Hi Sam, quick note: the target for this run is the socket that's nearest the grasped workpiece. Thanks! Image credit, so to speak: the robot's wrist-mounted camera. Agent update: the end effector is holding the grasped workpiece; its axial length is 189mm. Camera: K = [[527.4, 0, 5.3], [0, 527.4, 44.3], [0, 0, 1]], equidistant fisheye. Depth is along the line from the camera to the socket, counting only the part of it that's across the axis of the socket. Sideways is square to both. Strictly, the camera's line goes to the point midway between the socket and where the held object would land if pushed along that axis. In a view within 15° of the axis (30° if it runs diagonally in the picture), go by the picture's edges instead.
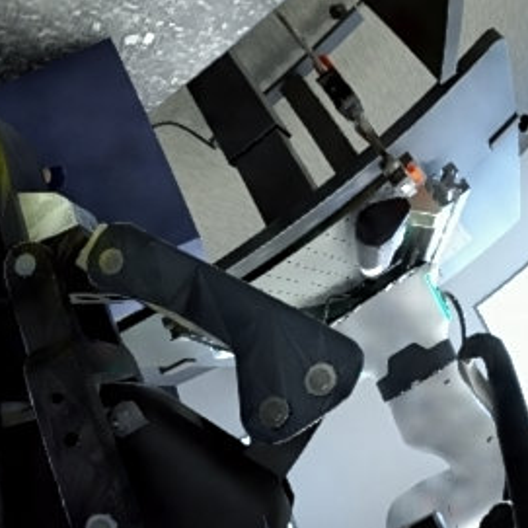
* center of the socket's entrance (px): (51, 177)
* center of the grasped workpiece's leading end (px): (43, 177)
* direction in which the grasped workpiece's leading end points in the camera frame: [0.52, 0.45, 0.72]
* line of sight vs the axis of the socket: 38.2°
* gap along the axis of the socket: 4.1 mm
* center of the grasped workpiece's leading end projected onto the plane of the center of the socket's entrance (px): (47, 183)
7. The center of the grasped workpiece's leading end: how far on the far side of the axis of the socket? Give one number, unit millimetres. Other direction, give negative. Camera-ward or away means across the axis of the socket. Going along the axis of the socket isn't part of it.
-1.2
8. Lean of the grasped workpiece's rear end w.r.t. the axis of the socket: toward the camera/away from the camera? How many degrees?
Hard to tell from this view: probably between 21.0° toward and 10.0° away. I'd look again from closer, or from another side.
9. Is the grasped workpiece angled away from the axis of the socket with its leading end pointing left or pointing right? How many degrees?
Unclear from this view: probably between 0.0° and 31.0° right. A closer look or another angle would help.
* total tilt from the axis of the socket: 16.2°
